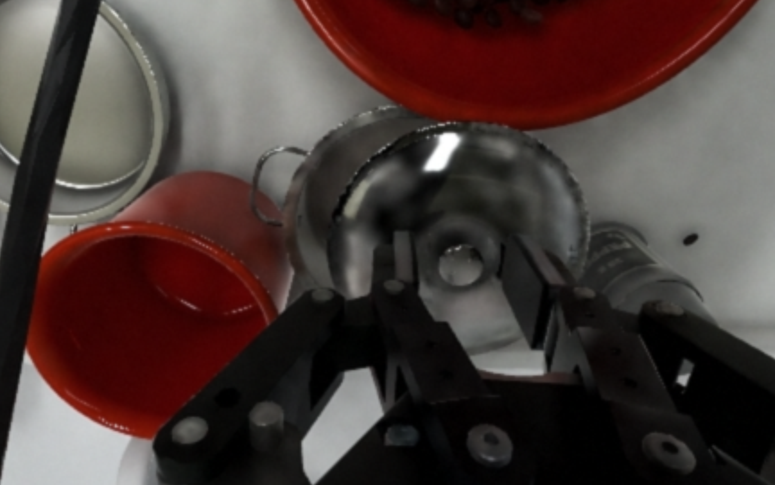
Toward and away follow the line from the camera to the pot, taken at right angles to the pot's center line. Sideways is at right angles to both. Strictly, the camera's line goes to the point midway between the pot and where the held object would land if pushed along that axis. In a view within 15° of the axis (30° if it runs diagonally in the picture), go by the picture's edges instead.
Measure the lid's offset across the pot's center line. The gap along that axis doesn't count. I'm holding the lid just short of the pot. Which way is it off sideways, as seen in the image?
Right.
